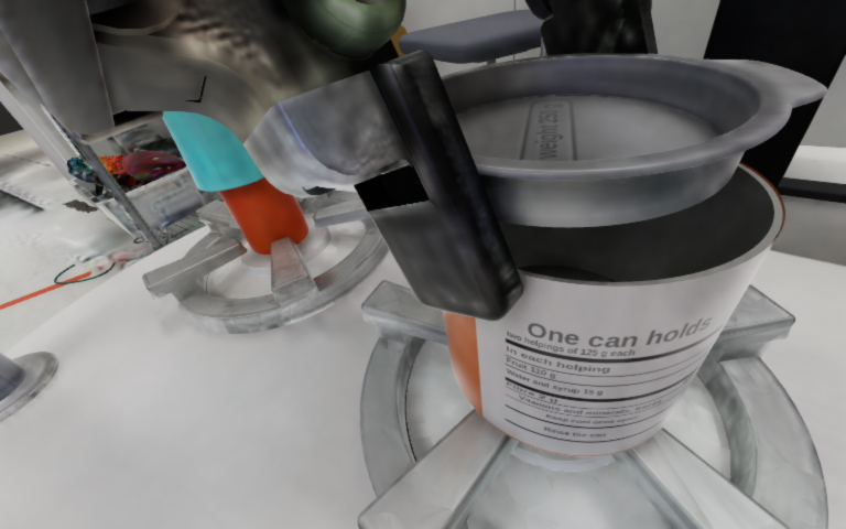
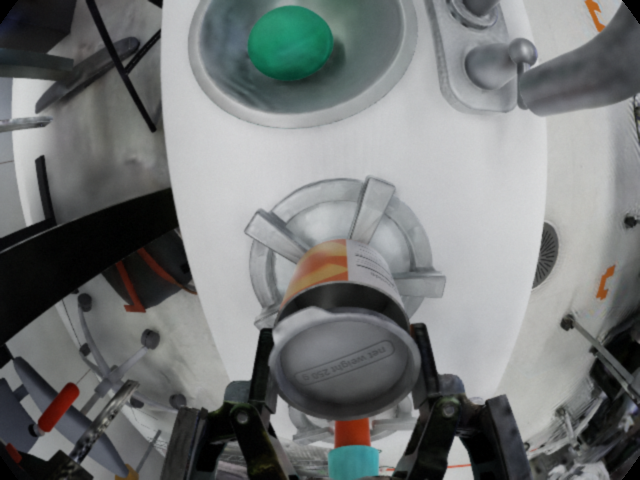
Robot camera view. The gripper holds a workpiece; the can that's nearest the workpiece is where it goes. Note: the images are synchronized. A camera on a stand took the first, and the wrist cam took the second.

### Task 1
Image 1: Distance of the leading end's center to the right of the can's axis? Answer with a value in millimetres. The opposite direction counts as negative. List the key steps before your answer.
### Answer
Leading end at [548, 143], can at [576, 184]
Gap along the axis ≈ 8.4 mm
Pushed straight in, it lands at [545, 180]
Its miss has a component of 30.7 px to the left
Scale that way ≈ 4.96 px/mm
Offset = 30.7 / 4.96 = 6.2 mm
Answer: -6.2
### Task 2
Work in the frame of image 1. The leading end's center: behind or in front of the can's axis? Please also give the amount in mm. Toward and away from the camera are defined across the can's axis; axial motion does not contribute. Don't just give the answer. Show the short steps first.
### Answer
Image 1: leading end at [548, 143], can at [576, 184]
Image 2: leading end at [344, 363], can at [341, 341]
Let g be the gap along the axis, d the offset away from image 1's camera, and s the offset to the right in image 1
s ≈ -6.2 mm
In image 1 it looks 8.0 mm out along the axis: 0.9 g + 0.44 d + 0.02 s = 8.0
In image 2 it looks 1.2 mm across the axis (right is positive): -0.92 d - 0.4 s = 1.2
Solving: g = 8.3 mm, d = 1.4 mm
Answer: 1.4 mm behind
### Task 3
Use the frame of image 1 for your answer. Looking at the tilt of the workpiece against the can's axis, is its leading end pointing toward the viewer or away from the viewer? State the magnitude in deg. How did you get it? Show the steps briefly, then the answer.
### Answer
Leading end at [548, 143]
10 mm back along its center line: [554, 90]
If it were straight, that would be at [553, 90]
The difference has a component of 0.4 px toward the viewer
At about 1.43 px/mm, that's 0.4 / 1.43 = 0.3 mm
Its rear end leans asin(0.3 / 10) = 2° that way, so its leading end points away from the viewer
Answer: 2° away
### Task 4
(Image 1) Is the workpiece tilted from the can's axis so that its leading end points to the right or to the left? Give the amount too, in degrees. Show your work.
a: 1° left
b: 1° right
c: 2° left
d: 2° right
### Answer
Leading end at [548, 143]
10 mm back along its center line: [554, 90]
If it were straight, that would be at [553, 90]
The difference has a component of 1.8 px to the right
At about 5.7 px/mm, that's 1.8 / 5.7 = 0.3 mm
Its rear end leans asin(0.3 / 10) = 2° that way, so its leading end points to the left
Answer: c
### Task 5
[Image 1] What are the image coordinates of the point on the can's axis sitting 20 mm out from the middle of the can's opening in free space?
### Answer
[590, 79]
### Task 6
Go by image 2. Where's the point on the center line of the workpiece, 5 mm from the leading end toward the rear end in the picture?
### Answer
[344, 370]
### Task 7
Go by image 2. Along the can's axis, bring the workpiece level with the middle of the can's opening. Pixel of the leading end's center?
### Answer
[344, 351]
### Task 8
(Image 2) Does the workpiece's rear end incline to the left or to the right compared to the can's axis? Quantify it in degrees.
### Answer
1° right
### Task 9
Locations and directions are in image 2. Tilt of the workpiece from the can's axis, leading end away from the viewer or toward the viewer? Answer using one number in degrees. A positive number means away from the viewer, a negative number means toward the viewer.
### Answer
2
